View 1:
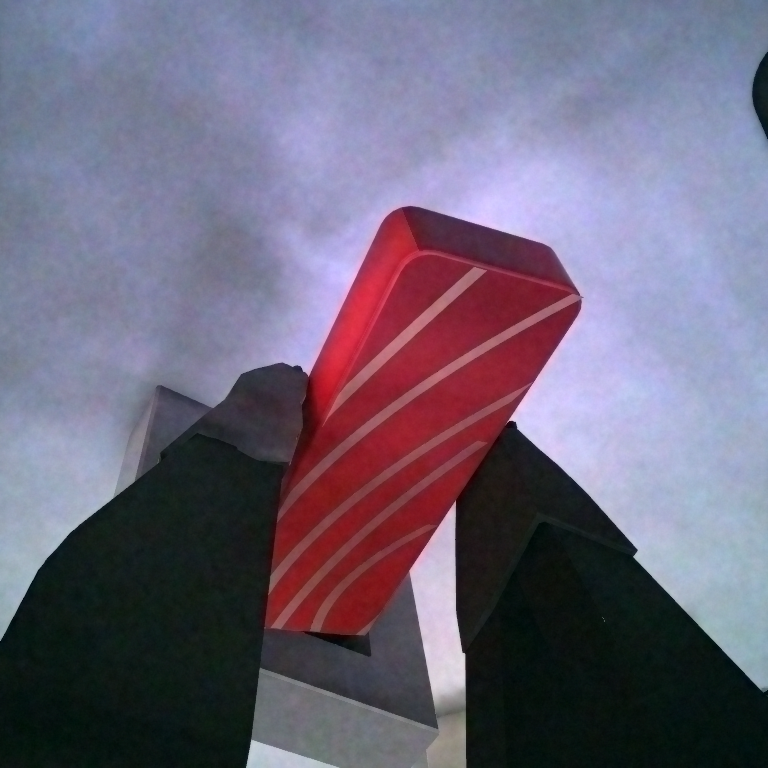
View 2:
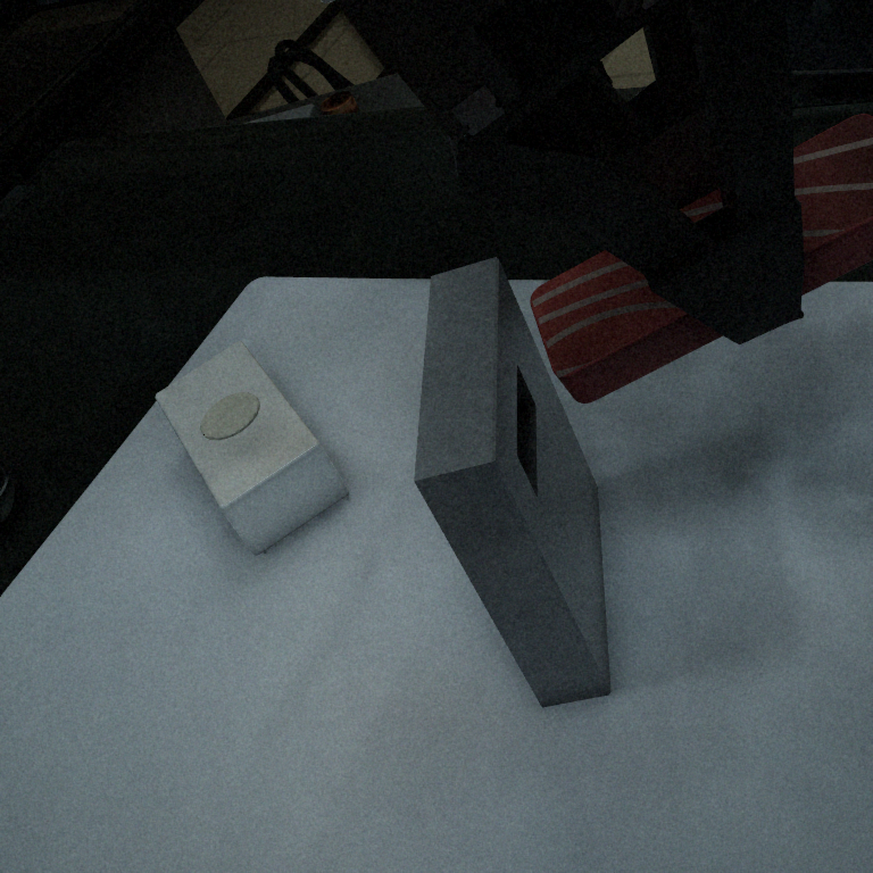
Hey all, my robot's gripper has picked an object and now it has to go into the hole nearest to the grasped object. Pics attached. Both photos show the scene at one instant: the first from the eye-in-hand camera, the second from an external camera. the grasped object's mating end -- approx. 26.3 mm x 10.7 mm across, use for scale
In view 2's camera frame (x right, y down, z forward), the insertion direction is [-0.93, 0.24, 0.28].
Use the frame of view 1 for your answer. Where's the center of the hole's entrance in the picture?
(304, 609)
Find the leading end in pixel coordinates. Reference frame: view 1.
(291, 605)
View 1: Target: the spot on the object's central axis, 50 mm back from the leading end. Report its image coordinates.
(412, 392)
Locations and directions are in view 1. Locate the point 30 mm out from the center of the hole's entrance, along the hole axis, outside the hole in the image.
(387, 494)
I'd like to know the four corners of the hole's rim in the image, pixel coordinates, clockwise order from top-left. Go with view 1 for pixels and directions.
(238, 561), (366, 610), (371, 657), (236, 608)
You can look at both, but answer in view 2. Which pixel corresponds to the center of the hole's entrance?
(526, 429)
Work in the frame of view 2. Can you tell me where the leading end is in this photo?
(551, 350)
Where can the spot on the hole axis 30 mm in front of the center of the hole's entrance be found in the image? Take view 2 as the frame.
(669, 392)
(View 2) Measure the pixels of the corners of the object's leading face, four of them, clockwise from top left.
(526, 294), (548, 323), (577, 408), (554, 380)
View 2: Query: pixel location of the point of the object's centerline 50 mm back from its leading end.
(779, 230)
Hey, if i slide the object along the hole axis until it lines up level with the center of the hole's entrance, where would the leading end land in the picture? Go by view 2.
(508, 362)
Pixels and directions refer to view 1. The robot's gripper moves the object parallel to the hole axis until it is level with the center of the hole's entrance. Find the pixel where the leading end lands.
(266, 642)
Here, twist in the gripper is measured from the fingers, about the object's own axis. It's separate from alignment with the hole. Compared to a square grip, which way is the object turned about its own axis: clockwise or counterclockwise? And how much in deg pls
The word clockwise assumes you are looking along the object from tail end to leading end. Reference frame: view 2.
Counterclockwise, 11.4°
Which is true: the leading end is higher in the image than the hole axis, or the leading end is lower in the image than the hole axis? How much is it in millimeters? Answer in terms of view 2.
Higher, 14 mm
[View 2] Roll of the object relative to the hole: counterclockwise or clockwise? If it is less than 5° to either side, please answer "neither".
Counterclockwise
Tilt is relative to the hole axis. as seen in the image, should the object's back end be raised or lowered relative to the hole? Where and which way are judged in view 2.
it should be lowered.
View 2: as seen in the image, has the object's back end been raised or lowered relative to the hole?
it's been raised.
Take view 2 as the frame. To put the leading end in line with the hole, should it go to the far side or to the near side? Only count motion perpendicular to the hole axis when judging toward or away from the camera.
Far side
